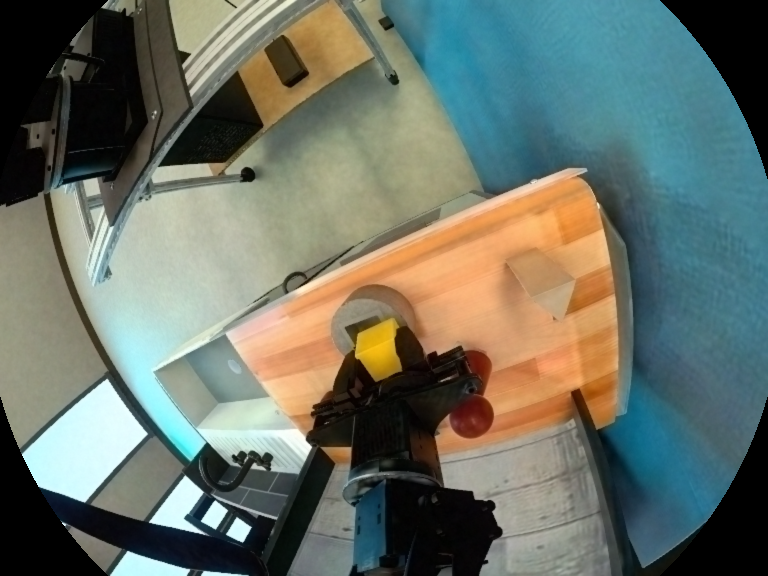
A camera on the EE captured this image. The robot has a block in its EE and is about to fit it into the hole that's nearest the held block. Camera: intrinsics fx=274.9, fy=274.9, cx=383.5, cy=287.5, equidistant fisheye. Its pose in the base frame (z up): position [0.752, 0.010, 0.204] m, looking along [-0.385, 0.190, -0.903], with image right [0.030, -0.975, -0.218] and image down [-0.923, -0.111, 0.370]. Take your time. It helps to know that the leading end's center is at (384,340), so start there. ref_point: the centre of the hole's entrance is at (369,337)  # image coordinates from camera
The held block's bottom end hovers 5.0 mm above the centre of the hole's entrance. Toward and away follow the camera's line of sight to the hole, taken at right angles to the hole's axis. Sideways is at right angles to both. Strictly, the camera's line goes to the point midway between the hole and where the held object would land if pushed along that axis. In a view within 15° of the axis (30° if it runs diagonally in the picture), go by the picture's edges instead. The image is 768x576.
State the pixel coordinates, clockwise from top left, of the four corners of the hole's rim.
(343,327), (377,314), (395,347), (362,357)

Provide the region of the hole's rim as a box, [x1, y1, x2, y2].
[343, 314, 395, 357]

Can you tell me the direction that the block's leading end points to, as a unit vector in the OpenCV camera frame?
[-0.01, -0.36, 0.93]

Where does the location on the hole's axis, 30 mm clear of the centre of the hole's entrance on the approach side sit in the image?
(357,360)

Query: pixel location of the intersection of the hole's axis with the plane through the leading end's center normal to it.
(367,340)

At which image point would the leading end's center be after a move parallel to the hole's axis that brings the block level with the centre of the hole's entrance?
(385,336)

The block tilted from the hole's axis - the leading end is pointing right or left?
left

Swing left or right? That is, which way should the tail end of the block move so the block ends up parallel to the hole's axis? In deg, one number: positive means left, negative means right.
12

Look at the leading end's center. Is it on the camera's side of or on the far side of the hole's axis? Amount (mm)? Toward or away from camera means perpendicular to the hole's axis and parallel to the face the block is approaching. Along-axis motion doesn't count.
6.9 mm to the camera's side

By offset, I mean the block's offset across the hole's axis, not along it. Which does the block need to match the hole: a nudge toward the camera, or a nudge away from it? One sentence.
It needs a nudge away from the camera.

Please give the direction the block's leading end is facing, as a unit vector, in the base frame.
[-0.03, 0.23, -0.97]

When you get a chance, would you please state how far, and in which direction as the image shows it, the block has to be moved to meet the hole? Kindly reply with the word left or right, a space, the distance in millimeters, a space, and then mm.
left 11.2 mm

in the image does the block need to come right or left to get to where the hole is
left

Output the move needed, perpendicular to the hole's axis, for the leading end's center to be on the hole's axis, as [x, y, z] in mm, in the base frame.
[-2.8, 12.8, 0.0]

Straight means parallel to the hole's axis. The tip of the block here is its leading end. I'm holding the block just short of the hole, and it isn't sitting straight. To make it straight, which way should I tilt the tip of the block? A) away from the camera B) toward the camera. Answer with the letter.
B

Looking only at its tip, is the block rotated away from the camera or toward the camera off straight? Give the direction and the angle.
Away from the camera, 6°

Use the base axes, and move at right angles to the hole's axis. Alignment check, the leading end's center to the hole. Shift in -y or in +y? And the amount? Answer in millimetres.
12.8 mm +y

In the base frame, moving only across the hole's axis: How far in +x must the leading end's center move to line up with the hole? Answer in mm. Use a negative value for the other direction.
-2.8

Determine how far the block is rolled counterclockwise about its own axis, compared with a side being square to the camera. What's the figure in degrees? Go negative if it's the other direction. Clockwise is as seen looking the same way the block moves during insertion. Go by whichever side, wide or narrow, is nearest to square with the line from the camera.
26
